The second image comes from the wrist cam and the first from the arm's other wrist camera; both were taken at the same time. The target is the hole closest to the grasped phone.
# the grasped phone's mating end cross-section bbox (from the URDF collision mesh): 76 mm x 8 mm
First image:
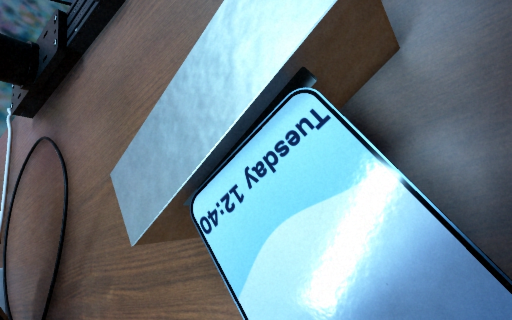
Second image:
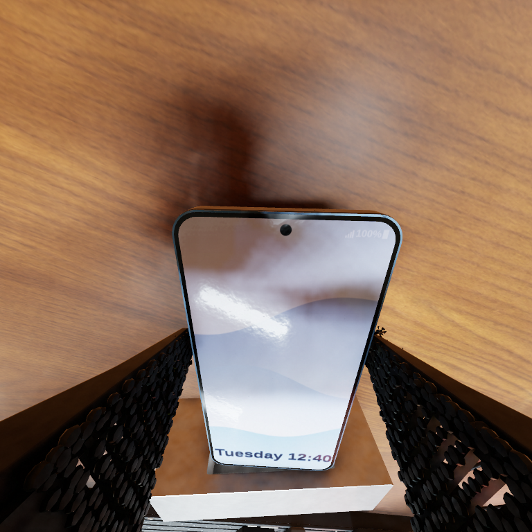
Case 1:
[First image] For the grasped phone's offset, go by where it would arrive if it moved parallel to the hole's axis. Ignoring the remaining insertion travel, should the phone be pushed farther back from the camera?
Yes.
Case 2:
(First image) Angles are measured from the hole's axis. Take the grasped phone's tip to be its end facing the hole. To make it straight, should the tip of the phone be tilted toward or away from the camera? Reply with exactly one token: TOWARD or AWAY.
AWAY
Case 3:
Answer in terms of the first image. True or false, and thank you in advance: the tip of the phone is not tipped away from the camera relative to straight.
True
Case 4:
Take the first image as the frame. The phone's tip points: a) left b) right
a
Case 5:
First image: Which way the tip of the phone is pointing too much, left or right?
It points too much to the left.
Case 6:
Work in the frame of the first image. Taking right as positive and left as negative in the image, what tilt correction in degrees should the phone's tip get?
1.8°
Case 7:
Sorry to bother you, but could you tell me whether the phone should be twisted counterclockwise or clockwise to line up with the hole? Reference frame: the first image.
Counterclockwise
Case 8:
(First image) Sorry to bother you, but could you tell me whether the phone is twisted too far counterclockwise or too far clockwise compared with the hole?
Clockwise
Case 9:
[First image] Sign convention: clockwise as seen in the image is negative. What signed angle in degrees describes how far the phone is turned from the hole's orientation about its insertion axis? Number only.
-4.7
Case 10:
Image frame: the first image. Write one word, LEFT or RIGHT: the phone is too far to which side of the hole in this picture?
LEFT
